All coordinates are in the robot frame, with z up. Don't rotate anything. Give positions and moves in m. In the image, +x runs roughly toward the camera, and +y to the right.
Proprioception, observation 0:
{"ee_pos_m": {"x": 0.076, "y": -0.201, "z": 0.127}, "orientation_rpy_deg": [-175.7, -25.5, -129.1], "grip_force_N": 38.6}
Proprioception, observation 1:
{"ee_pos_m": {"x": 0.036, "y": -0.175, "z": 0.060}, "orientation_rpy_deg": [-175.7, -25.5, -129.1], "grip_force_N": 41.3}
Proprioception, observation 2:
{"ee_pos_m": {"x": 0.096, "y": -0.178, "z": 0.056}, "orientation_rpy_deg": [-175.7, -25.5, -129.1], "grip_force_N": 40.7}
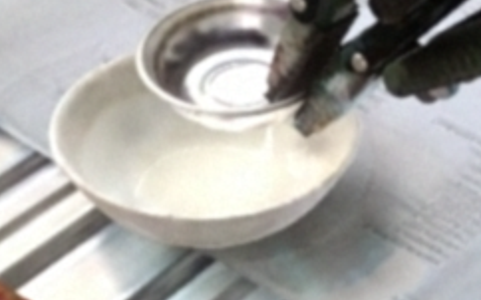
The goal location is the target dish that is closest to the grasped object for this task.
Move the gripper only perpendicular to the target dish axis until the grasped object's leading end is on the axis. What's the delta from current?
{"x": 0.000, "y": -0.012, "z": 0.000}
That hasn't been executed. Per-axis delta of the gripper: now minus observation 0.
{"x": 0.020, "y": 0.023, "z": -0.071}
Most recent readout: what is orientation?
[-175.7, -25.5, -129.1]
